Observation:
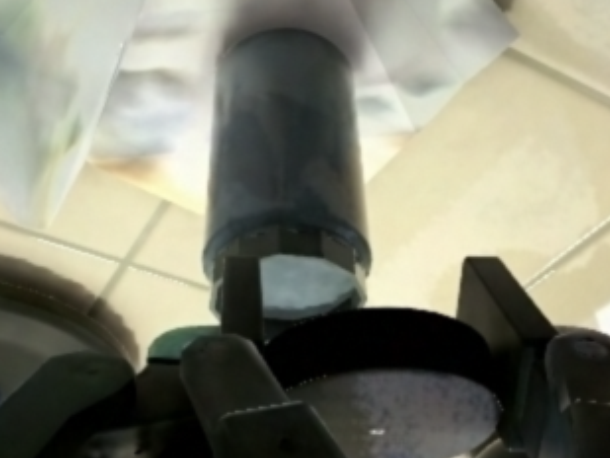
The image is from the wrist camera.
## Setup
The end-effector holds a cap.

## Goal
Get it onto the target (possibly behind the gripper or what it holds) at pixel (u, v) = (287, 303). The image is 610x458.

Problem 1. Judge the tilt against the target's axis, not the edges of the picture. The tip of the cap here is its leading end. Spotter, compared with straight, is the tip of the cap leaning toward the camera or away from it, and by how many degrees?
Toward the camera, 3°

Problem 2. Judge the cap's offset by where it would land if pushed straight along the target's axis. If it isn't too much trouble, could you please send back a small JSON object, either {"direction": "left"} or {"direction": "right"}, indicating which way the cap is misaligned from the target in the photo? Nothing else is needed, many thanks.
{"direction": "right"}

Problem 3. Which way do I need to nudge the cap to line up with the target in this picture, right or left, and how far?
Left, 17 mm

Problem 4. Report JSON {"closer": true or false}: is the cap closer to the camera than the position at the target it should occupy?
{"closer": true}

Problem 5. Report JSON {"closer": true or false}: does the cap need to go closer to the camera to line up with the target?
{"closer": false}
